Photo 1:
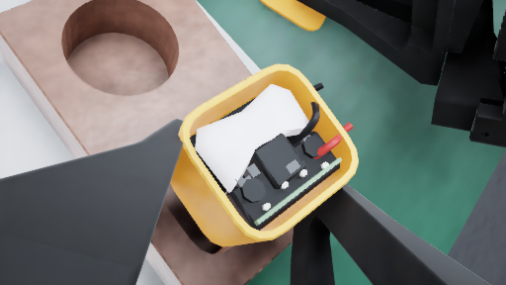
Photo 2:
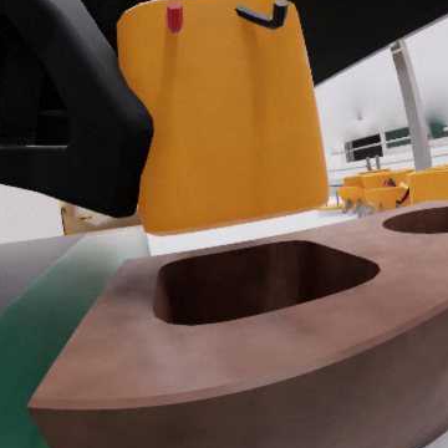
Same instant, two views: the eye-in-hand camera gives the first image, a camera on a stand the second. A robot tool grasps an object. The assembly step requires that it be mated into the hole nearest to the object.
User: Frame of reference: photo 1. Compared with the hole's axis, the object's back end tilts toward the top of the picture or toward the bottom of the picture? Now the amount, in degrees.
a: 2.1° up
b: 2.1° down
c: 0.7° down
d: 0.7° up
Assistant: b

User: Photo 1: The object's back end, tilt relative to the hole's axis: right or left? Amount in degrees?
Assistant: 1.3° left

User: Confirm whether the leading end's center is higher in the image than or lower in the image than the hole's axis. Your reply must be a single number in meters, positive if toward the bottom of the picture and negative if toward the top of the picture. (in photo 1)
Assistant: 0.0030

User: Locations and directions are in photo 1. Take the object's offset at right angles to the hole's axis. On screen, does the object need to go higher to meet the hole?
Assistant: Yes

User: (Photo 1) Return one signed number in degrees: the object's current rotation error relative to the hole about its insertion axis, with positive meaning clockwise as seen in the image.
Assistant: 1.7

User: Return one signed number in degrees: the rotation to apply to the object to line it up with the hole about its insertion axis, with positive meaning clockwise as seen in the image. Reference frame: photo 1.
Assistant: -1.7

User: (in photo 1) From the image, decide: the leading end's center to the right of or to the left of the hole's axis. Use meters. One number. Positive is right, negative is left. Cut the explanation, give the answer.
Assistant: 0.0003
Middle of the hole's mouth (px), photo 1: (223, 178)
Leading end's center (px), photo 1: (233, 180)
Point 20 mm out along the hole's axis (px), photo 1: (243, 159)
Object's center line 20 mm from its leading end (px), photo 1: (254, 162)
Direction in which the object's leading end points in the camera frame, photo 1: [-0.31, 0.30, 0.91]
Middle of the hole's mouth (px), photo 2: (253, 269)
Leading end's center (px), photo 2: (230, 218)
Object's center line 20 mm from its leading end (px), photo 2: (214, 111)
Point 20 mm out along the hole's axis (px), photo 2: (238, 158)
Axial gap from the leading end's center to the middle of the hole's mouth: 0.0096 m
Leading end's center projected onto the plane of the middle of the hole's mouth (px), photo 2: (238, 269)
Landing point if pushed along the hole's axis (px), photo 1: (223, 188)

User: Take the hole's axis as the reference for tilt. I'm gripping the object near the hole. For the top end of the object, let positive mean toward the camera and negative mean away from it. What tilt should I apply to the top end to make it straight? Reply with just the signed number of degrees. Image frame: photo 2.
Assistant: 2.1
